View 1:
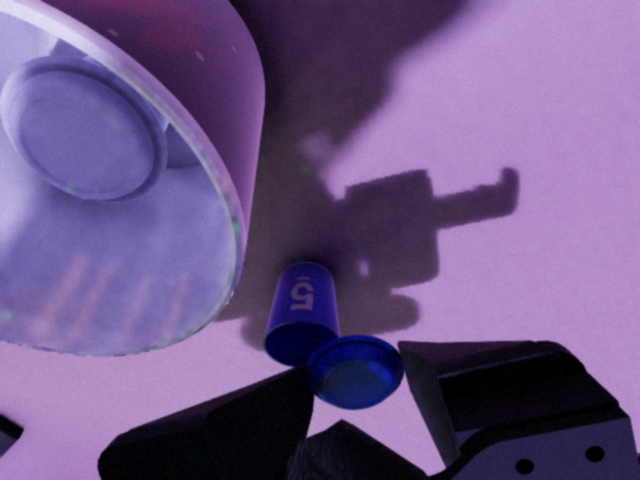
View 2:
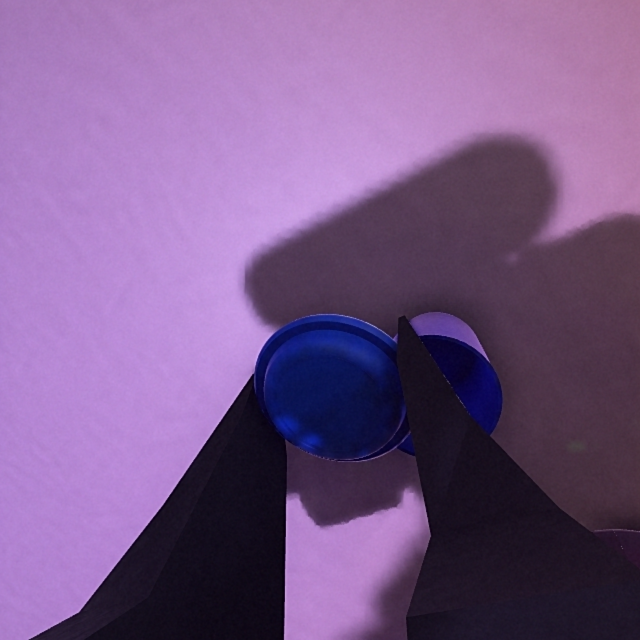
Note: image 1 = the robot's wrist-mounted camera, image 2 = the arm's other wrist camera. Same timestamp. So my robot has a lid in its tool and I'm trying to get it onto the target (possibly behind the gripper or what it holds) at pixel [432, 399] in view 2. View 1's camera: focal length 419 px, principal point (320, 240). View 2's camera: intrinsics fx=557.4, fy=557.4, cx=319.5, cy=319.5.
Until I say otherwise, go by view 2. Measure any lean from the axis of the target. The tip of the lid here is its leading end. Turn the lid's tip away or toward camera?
away
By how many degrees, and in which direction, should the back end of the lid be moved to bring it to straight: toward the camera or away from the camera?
11°, toward the camera
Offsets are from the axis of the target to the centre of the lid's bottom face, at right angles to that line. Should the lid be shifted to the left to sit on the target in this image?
No
